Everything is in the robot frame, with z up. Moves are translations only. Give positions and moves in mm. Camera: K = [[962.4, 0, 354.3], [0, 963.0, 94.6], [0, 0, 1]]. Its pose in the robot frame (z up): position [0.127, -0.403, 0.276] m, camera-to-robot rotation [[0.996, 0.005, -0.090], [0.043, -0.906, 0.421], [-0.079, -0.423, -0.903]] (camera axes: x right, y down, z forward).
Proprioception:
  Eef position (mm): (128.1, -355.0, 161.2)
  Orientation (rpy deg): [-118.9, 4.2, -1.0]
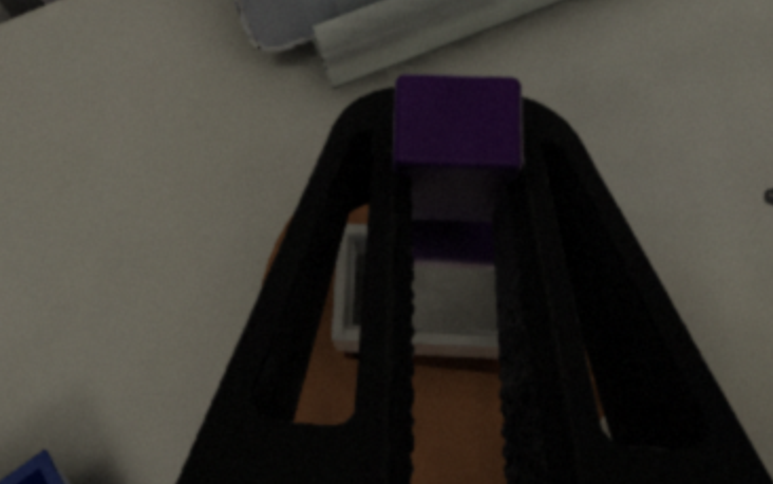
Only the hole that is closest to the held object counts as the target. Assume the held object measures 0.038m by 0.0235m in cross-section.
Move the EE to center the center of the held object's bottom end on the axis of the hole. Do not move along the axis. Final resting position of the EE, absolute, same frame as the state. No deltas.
(130.0, -355.6, 161.2)

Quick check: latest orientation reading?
[-118.9, 4.2, -1.0]
